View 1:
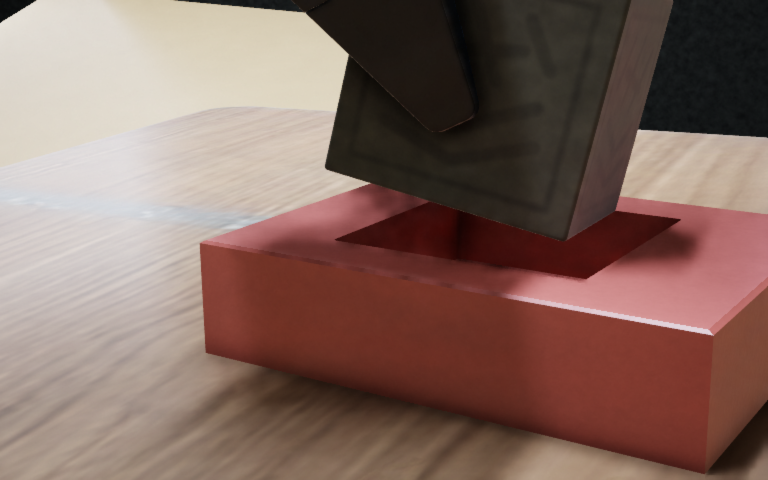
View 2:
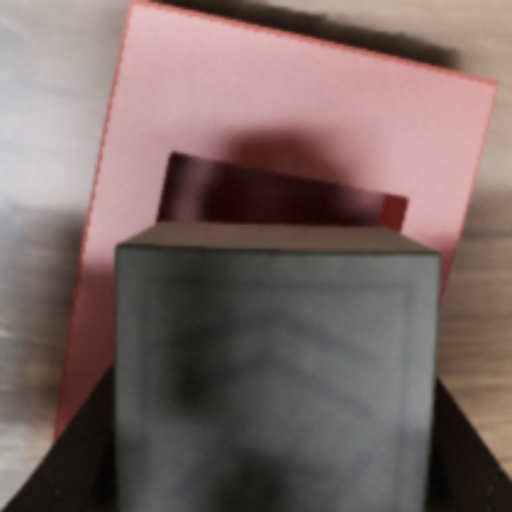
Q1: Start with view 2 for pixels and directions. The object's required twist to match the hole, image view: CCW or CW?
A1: CW

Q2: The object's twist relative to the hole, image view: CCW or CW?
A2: CCW

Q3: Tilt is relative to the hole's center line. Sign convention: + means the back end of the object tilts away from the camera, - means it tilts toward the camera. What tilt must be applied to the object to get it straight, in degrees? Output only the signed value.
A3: +13.1

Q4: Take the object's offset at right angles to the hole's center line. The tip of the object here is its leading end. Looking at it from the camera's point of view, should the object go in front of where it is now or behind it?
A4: front

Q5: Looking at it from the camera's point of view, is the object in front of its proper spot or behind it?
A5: behind

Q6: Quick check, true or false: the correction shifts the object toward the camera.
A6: True

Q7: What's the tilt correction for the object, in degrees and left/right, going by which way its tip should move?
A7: 2.9° left
